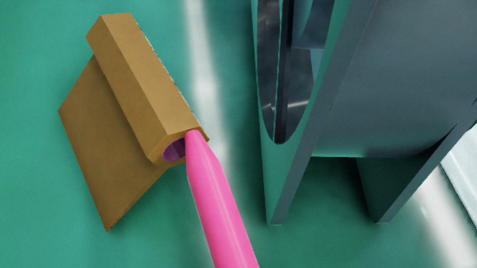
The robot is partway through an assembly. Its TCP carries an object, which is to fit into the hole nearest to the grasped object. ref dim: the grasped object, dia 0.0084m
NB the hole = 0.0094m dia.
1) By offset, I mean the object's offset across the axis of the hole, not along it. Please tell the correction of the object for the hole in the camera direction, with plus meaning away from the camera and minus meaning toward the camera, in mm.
+5 mm
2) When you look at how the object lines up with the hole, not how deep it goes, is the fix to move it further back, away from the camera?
Yes
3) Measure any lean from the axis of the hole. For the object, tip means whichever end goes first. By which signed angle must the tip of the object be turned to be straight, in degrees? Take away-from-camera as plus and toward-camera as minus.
-8°
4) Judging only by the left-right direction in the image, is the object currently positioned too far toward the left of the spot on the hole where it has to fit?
No
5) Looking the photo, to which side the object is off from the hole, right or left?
Right
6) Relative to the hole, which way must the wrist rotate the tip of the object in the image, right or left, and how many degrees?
Left, 9 degrees
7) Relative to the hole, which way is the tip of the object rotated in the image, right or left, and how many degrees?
Right, 9 degrees
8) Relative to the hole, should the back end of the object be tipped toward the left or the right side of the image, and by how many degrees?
Toward the right side, 9 degrees
